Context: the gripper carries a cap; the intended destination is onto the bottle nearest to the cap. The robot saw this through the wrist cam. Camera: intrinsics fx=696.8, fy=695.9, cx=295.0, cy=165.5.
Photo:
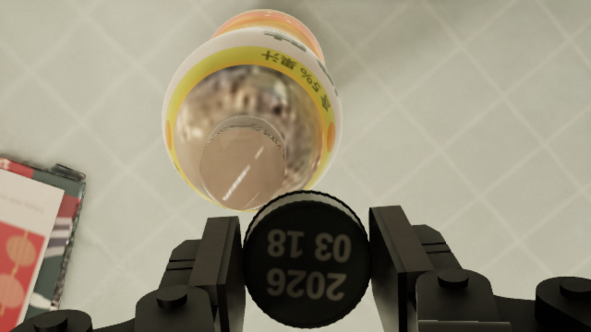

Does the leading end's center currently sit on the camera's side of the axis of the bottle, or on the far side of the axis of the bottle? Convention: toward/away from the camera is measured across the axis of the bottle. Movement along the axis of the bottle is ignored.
Far side

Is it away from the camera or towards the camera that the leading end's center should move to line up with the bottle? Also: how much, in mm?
Towards, 8.1 mm
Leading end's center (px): x=305, y=252
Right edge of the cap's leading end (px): x=369, y=255
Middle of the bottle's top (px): x=242, y=170
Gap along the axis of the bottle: 38.5 mm

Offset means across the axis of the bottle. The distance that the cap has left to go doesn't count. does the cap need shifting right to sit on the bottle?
no

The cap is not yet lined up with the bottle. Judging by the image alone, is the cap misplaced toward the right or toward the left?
Toward the right
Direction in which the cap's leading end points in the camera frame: [-0.01, -0.05, 1.00]

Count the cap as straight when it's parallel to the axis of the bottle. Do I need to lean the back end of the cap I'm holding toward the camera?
No.

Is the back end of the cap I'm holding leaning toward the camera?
Yes.
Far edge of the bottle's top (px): x=240, y=211
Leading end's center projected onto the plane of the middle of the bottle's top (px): x=302, y=200
